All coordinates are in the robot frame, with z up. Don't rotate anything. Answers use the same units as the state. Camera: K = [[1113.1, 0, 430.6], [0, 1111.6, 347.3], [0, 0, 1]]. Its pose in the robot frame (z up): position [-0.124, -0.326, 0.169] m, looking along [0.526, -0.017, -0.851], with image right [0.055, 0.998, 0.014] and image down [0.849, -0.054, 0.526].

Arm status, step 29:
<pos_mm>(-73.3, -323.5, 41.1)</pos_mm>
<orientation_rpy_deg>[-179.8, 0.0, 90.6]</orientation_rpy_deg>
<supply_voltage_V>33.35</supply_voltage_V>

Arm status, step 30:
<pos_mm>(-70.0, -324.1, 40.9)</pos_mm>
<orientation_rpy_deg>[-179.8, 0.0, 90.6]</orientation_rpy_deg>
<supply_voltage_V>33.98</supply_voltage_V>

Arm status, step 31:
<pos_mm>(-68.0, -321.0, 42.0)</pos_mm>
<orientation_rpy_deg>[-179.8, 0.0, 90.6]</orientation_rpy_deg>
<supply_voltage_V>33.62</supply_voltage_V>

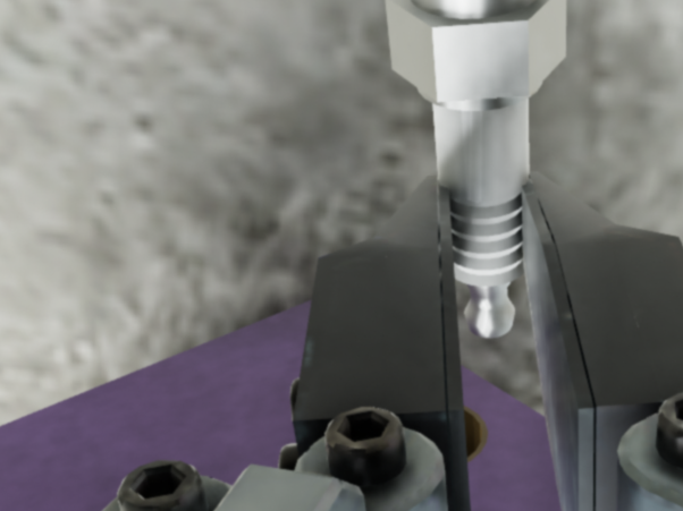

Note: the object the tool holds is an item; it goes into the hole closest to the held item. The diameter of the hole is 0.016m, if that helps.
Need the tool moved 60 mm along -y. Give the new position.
(-68.0, -381.0, 42.0)

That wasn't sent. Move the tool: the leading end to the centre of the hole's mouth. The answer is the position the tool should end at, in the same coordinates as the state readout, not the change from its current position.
(-49.2, -330.5, 39.4)
